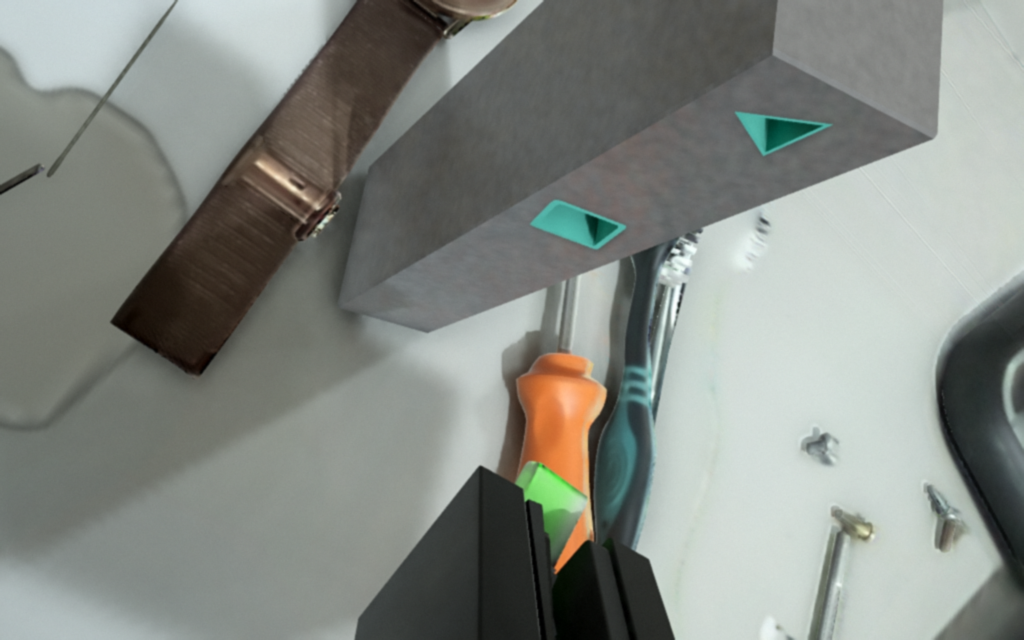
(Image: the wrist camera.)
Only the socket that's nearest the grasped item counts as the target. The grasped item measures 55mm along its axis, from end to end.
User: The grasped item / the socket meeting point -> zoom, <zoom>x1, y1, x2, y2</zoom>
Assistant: <zoom>360, 170, 830, 640</zoom>
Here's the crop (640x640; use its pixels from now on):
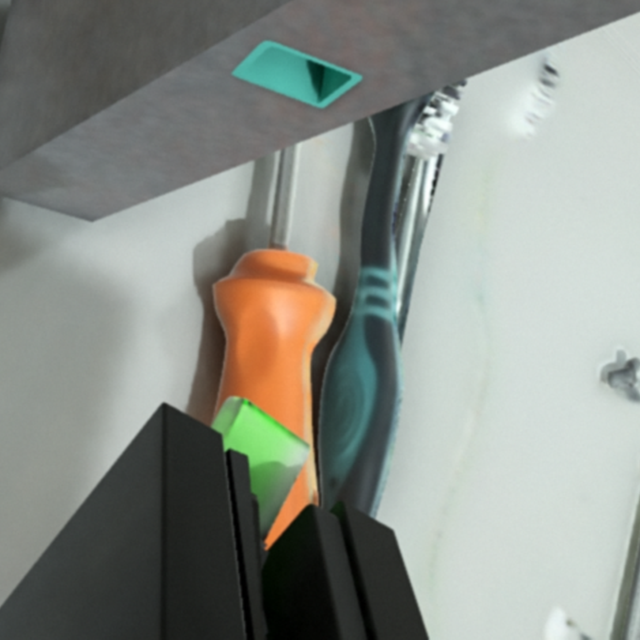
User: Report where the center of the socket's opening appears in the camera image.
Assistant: (296, 76)
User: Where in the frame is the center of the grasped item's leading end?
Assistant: (271, 416)
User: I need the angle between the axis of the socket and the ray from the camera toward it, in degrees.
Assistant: 68.2°
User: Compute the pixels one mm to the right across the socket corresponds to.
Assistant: 9.3
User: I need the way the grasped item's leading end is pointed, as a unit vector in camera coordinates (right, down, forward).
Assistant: [0.48, -0.84, 0.26]
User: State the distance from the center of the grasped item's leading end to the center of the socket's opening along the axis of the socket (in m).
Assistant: 0.0361 m
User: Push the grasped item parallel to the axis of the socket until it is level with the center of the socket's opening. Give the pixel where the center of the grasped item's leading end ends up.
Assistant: (321, 82)
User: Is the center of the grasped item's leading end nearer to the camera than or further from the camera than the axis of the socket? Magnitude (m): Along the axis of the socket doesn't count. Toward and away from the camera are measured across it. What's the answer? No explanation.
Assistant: further, 0.0006 m
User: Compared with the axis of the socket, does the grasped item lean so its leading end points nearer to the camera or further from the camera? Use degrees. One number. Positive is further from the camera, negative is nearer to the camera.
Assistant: +1.8
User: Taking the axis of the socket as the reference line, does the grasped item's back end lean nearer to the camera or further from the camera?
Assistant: nearer
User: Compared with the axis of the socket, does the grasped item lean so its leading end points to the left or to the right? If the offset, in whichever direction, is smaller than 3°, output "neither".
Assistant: right
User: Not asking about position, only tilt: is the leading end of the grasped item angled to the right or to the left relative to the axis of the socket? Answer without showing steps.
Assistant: right
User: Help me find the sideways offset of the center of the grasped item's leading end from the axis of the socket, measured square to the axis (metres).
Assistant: 0.0029 m
